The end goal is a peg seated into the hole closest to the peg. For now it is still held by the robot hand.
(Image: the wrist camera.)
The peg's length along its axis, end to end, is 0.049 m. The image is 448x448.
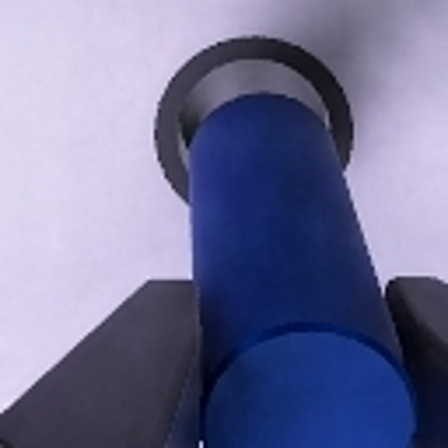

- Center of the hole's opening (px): (253, 134)
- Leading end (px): (261, 160)
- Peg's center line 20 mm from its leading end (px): (276, 242)
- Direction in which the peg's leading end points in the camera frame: [0.01, -0.30, 0.95]
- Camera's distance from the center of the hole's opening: 14.4 cm
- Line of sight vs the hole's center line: 13.6°

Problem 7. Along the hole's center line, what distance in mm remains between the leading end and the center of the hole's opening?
Hard to tell from nearly end-on: probably 0 to 9 mm. A look from the side would help.
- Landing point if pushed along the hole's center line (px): (260, 151)
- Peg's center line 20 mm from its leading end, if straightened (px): (267, 214)

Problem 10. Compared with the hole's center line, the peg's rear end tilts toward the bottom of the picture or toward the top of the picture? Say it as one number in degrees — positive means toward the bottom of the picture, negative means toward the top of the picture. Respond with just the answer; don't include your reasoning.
8.1

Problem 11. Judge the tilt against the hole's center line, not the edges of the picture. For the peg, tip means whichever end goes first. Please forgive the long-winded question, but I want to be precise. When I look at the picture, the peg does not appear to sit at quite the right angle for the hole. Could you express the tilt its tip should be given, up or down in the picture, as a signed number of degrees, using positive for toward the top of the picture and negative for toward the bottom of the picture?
-8.1°

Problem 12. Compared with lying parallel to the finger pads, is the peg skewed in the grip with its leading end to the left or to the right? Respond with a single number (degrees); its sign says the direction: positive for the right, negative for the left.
0.3

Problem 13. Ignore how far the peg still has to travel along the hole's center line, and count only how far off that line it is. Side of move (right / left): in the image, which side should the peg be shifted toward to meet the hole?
Left

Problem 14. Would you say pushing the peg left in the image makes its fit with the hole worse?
No

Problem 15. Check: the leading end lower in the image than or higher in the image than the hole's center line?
Lower

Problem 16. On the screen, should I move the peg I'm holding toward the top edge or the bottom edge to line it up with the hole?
top

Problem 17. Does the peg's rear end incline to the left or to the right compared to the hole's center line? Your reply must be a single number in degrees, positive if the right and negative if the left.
2.5
